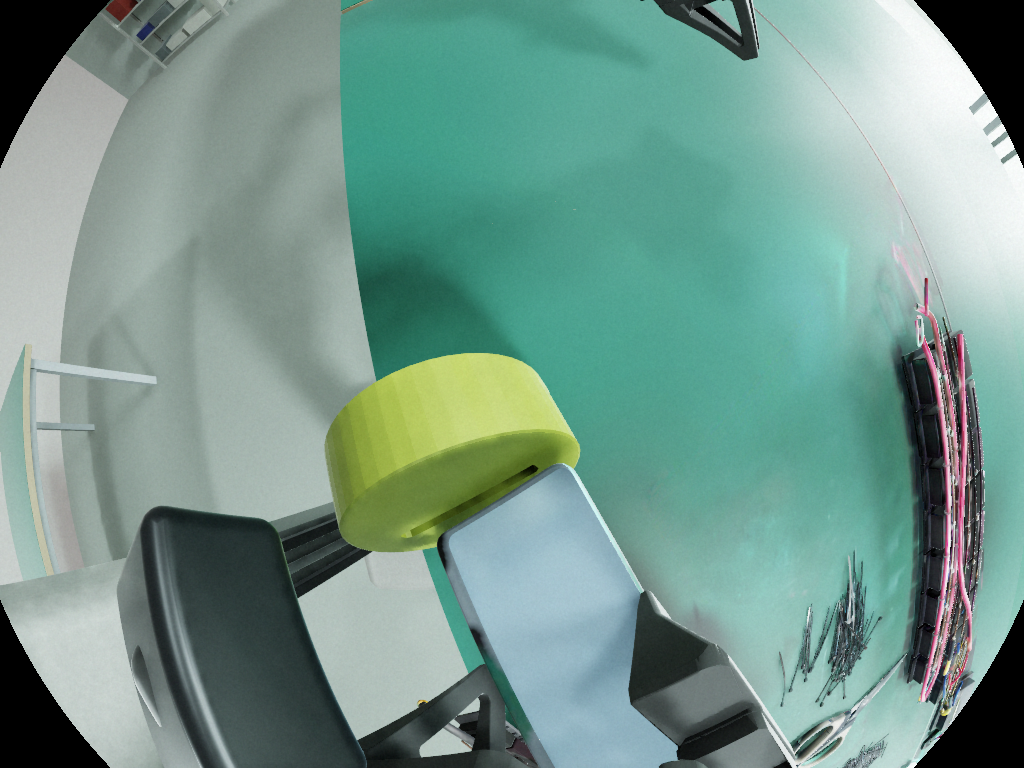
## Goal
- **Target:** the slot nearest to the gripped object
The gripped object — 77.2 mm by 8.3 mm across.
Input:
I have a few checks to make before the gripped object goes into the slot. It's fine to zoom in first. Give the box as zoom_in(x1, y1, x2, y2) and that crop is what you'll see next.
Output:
zoom_in(370, 288, 850, 768)
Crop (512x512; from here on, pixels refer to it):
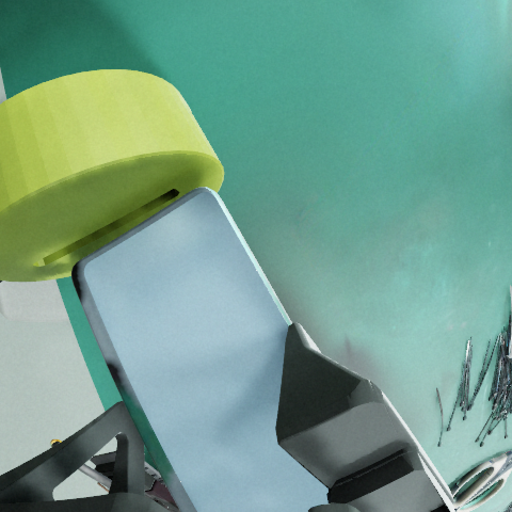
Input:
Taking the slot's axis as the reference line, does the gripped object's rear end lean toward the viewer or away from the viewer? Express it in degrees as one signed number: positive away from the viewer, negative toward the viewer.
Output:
-0.6
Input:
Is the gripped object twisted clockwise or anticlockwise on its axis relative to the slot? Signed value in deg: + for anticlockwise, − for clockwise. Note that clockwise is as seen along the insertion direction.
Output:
8.1
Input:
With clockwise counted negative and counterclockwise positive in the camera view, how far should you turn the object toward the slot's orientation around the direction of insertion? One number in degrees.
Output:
-8.1°
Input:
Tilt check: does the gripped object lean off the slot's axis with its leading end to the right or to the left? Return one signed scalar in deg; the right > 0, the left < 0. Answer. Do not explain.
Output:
-0.9
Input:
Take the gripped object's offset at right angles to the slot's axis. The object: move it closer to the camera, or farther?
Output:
Farther
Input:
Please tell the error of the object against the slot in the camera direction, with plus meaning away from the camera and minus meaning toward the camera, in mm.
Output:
-11 mm
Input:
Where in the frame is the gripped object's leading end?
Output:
(134, 228)
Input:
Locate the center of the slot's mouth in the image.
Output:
(102, 232)
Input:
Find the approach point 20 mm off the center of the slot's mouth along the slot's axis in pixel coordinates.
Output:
(118, 271)
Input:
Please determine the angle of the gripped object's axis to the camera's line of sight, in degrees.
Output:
71.5
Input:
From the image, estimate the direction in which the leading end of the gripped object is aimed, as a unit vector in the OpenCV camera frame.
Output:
[-0.41, -0.73, 0.55]
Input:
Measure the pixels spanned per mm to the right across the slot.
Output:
2.2
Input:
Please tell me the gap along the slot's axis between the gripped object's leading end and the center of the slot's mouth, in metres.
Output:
0.008
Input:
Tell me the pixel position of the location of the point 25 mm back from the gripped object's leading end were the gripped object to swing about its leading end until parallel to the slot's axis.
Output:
(157, 280)
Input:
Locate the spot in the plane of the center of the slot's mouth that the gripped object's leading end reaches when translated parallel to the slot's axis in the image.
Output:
(127, 212)
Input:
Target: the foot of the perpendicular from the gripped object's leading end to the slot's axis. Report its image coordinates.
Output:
(108, 246)
